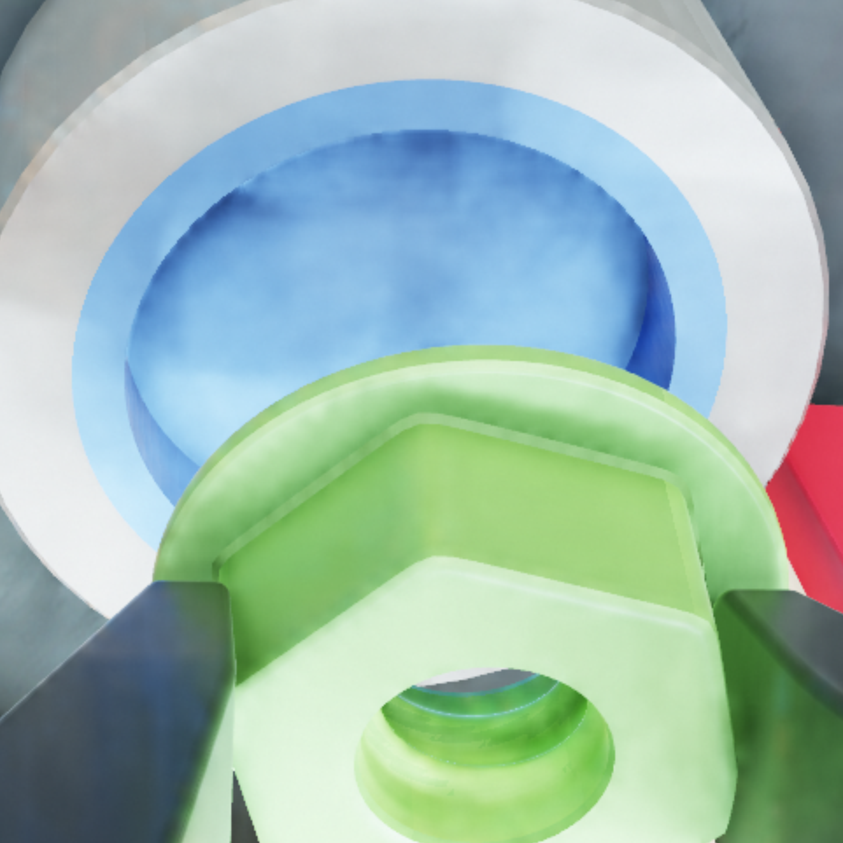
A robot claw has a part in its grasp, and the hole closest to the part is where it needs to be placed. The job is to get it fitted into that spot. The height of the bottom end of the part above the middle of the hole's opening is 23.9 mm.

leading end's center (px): [465, 598]
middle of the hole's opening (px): [402, 376]
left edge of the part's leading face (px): [161, 650]
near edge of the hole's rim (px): [345, 139]
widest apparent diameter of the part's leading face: 632 px
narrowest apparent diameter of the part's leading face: 476 px
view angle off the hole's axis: 36 deg
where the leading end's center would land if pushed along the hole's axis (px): [406, 354]
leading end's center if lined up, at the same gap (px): [459, 621]

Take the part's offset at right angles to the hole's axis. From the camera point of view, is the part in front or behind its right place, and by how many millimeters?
In front, 2 mm

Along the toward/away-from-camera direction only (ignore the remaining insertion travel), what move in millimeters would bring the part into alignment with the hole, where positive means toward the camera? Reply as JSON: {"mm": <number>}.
{"mm": -2}

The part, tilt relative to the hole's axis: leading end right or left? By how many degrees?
right, 5 deg

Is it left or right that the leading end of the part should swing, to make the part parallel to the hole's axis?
left
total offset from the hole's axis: 2 mm
